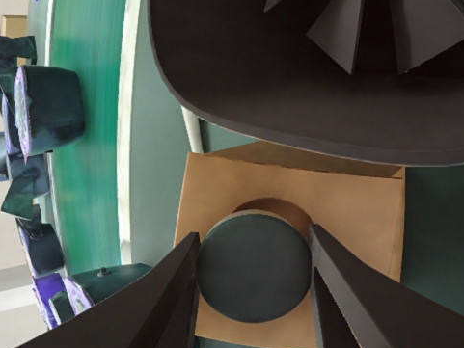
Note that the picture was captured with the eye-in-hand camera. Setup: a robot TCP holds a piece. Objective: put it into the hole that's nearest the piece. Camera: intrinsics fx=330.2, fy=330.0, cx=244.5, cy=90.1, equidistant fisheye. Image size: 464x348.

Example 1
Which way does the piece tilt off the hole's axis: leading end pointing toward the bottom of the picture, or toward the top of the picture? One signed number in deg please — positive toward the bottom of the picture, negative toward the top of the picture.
-1

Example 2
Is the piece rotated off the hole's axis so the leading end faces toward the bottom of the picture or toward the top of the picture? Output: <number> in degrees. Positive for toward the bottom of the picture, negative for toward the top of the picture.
-1

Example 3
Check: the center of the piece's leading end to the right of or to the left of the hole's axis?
left

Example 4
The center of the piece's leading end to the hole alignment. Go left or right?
right

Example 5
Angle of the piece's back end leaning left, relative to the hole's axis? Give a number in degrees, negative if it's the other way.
-5

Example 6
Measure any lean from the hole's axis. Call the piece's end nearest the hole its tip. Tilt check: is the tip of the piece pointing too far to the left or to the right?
left

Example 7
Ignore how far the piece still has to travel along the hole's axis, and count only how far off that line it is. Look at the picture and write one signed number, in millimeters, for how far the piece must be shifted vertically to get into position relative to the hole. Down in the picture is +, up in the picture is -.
-2.9 mm

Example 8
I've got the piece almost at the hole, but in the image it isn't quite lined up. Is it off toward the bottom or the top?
bottom

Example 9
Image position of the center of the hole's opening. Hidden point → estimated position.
[268, 248]

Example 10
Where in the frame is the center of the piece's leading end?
[253, 260]

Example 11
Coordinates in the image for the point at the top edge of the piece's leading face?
[253, 209]

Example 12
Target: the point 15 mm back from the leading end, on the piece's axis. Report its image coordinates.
[254, 272]

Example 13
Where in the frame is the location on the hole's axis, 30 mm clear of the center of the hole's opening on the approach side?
[265, 269]

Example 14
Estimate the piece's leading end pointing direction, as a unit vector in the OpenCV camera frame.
[0.01, 0.25, 0.97]

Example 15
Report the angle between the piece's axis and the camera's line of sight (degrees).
15°

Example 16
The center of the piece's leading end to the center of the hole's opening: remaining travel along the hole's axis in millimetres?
Hard to tell from nearly end-on: roughly 1 to 15 mm. A side view would settle it.

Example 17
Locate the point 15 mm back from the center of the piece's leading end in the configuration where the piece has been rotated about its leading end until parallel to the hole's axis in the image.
[250, 271]

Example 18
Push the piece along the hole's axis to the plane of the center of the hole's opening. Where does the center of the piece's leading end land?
[254, 255]
